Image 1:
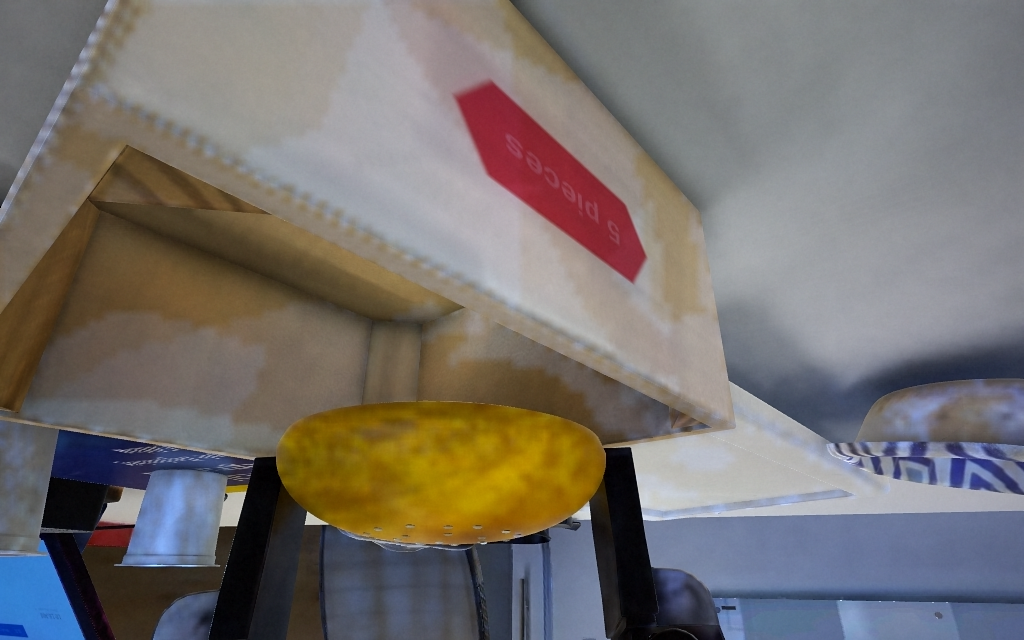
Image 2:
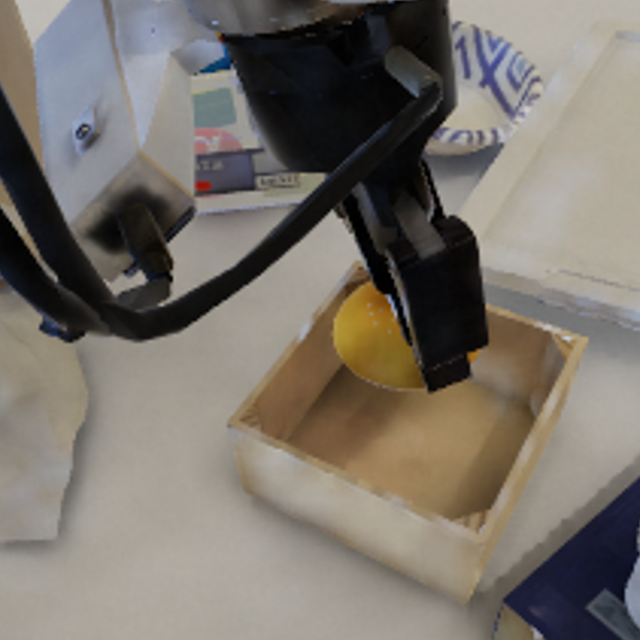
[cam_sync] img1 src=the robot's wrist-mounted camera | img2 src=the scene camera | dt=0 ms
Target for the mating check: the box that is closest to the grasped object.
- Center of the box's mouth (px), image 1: (339,415)
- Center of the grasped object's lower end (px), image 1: (447,443)
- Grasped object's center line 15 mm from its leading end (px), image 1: (443,510)
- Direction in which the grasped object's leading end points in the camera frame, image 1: [0.00, -0.90, 0.44]
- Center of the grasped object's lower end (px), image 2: (407,336)
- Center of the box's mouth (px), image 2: (410,380)
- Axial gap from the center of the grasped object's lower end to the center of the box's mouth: 4.3 mm
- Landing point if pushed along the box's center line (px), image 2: (406,342)
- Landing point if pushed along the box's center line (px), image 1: (448,425)
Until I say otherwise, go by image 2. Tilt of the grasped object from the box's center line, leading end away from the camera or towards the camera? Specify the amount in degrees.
0°
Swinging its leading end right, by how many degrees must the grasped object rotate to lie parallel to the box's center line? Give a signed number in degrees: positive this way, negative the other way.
-1
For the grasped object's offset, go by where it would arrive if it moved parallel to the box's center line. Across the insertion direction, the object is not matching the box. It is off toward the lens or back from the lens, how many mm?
Back from the lens, 25.0 mm.
